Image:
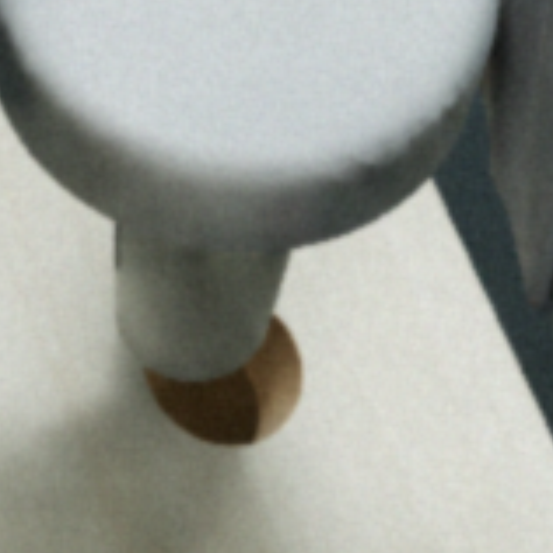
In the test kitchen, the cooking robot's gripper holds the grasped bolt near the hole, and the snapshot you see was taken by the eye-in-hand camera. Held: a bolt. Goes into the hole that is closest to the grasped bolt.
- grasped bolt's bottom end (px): (192, 311)
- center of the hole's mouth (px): (224, 365)
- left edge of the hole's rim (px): (143, 353)
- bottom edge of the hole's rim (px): (223, 445)
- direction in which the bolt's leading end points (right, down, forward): [-0.12, 0.46, 0.88]
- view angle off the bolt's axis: 25°
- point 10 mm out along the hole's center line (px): (261, 326)
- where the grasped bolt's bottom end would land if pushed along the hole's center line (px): (184, 319)
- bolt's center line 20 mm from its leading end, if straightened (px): (266, 221)

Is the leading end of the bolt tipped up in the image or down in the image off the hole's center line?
down

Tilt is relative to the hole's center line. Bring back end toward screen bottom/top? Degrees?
Toward screen bottom, 2°

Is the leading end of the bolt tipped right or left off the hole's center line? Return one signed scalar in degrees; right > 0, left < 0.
14

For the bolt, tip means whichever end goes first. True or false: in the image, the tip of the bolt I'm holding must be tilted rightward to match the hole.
False

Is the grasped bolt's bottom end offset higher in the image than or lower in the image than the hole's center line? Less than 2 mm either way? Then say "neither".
higher

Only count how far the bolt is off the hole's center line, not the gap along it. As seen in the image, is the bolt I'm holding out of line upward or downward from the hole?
upward
